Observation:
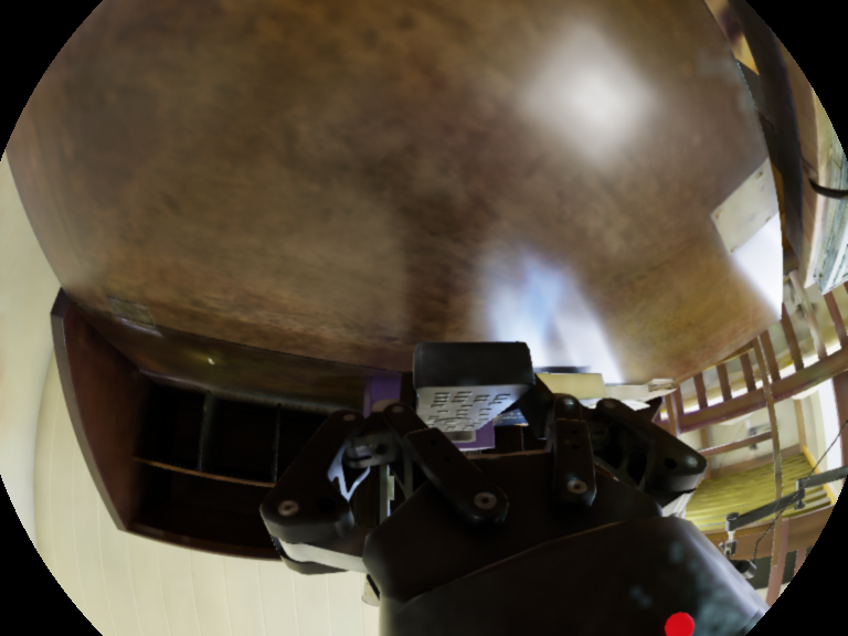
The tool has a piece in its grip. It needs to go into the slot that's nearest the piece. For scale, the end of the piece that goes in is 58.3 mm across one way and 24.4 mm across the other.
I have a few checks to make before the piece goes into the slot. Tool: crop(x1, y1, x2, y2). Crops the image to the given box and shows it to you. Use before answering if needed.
crop(350, 200, 670, 520)
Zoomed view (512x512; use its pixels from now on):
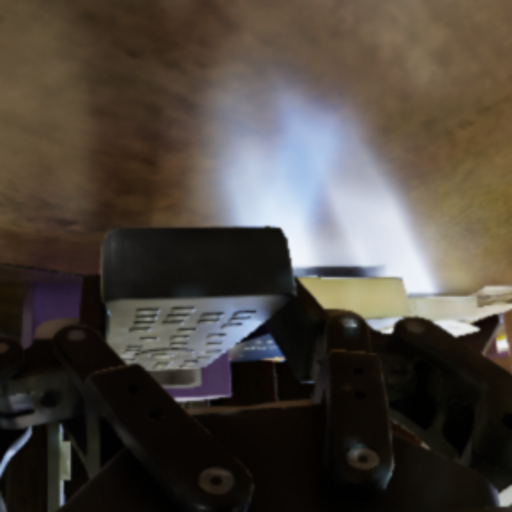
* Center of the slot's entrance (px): (147, 362)
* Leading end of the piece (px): (149, 350)
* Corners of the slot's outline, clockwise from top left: (97, 337), (193, 339), (195, 384), (97, 385)
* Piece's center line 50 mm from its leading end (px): (162, 329)
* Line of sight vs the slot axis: 21°
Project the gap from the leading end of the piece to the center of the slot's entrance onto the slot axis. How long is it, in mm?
Unclear at this size: about 21 to 53 mm. A closer look would settle it.
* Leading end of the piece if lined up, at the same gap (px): (171, 354)
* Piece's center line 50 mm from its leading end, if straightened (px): (187, 334)
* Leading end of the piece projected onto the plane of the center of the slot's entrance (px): (128, 358)
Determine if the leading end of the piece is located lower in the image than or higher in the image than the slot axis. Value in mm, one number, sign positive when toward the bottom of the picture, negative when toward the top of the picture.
-6.1
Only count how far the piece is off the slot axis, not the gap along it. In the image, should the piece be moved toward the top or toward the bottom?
Bottom
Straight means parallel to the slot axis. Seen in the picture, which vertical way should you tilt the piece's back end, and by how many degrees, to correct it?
Down, 7°
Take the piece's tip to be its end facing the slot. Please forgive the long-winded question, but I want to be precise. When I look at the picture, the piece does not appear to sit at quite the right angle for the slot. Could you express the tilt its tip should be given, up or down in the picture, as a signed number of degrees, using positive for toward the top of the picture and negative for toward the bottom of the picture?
+7°
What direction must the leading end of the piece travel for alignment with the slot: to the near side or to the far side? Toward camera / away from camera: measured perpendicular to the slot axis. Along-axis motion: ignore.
Far side
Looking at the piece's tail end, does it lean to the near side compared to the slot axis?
Yes
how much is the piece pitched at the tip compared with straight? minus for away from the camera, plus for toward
-11°
